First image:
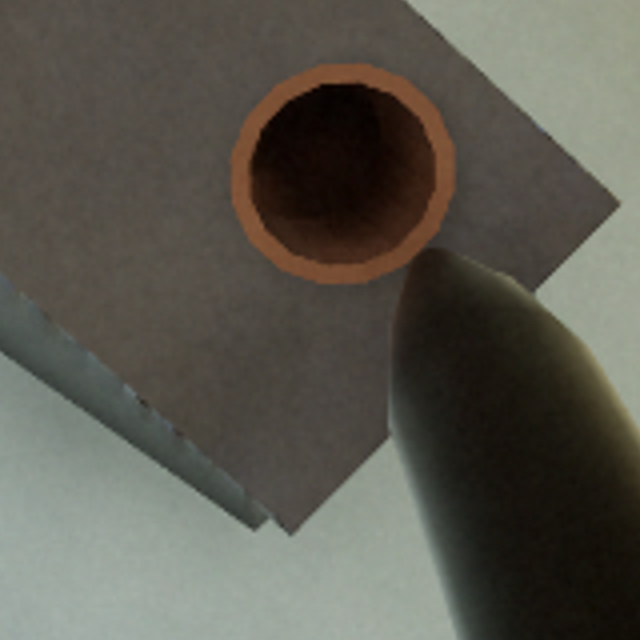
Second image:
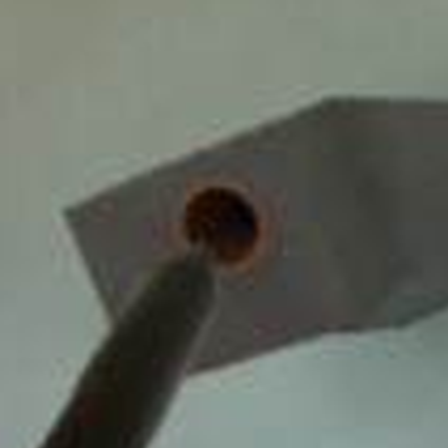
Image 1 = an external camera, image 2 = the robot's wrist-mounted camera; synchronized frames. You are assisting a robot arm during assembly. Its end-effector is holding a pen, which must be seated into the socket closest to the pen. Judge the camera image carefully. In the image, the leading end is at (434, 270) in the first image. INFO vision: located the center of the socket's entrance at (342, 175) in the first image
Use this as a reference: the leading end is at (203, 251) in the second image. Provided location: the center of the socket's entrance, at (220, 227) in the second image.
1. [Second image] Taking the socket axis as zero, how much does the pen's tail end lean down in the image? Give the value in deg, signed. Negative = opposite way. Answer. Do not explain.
5

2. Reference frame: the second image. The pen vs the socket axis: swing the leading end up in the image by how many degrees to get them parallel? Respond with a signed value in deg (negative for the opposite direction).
-5

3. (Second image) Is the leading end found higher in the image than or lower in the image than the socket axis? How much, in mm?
1.3 mm higher

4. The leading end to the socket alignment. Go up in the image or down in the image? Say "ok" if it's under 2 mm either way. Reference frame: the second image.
ok

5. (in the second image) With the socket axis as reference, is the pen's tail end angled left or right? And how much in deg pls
11 deg right

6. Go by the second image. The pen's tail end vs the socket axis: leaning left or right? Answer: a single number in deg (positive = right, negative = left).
11

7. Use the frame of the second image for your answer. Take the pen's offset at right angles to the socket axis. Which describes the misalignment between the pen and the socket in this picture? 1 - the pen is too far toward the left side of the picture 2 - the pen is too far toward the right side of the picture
2

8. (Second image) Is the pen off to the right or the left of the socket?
It's off to the right.
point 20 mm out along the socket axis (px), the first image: (396, 219)
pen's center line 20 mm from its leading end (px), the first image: (504, 421)
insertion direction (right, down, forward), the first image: [0.05, -0.19, 0.98]
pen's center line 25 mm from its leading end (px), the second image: (164, 321)
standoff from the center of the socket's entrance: 17.7 mm
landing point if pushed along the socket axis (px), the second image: (246, 222)
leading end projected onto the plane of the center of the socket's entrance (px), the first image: (381, 224)
